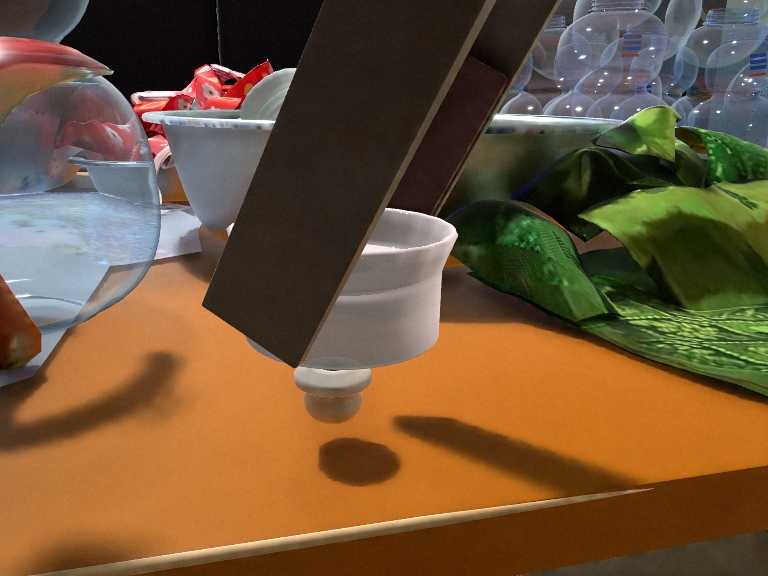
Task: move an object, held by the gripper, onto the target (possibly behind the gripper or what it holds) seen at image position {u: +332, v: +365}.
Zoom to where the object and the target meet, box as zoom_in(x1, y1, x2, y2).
zoom_in(140, 130, 460, 450)
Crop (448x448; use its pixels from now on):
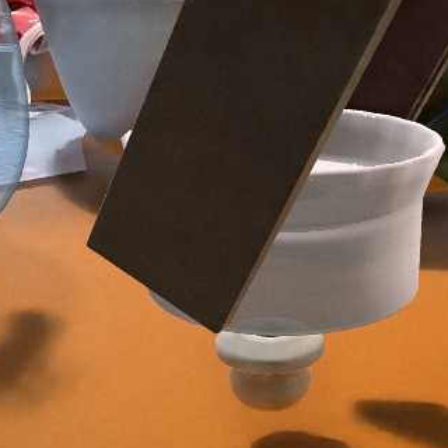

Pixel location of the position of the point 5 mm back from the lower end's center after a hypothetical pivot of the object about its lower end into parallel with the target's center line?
(283,250)

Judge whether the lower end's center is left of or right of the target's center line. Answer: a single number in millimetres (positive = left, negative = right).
-2.4

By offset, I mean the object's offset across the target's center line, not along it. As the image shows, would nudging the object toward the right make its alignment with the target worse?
Yes

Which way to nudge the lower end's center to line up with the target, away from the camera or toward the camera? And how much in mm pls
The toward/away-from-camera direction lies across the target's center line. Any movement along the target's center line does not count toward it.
toward, 0.8 mm

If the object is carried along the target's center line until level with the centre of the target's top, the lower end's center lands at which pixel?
(284,327)

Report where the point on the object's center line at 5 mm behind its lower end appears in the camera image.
(284,250)

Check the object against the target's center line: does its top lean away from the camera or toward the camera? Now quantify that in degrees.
toward, 1°

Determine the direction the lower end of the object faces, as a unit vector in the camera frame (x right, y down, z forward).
[-0.02, 0.95, 0.30]

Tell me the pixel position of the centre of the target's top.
(268,329)
